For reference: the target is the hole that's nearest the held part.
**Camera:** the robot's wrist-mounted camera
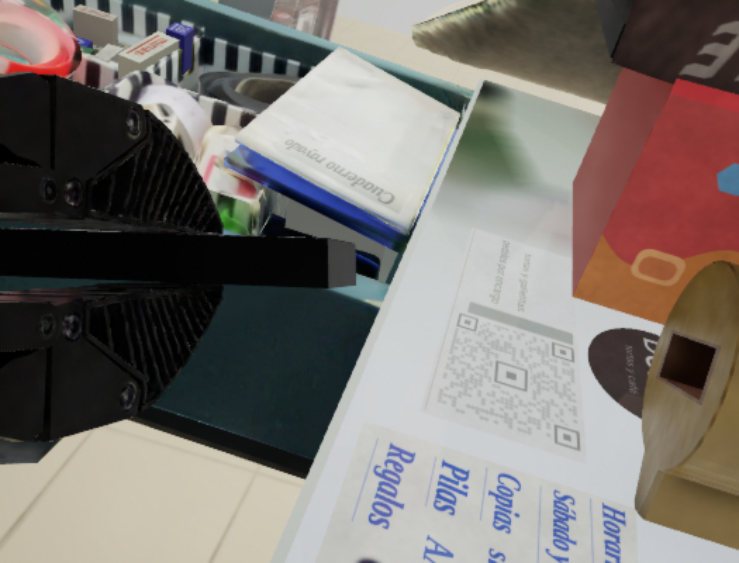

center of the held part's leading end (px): [345, 264]
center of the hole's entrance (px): [685, 363]
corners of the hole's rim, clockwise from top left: [673, 333], [716, 348], [699, 400], [659, 376]
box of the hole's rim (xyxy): [659, 333, 716, 400]
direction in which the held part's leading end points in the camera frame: [1.00, 0.03, -0.08]
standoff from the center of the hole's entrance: 93.9 mm
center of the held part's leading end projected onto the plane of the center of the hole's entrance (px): [685, 370]
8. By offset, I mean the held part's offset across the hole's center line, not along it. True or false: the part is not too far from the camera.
True
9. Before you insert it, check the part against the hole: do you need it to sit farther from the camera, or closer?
Farther
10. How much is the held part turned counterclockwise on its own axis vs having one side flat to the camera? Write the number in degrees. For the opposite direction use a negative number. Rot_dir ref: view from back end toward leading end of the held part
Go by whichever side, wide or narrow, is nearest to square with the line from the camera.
0
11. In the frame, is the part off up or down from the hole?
down
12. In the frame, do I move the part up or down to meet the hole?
up
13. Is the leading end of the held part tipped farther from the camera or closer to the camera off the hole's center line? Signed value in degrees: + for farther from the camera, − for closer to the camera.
-4
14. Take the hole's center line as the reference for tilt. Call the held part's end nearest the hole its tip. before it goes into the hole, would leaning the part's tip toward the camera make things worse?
yes
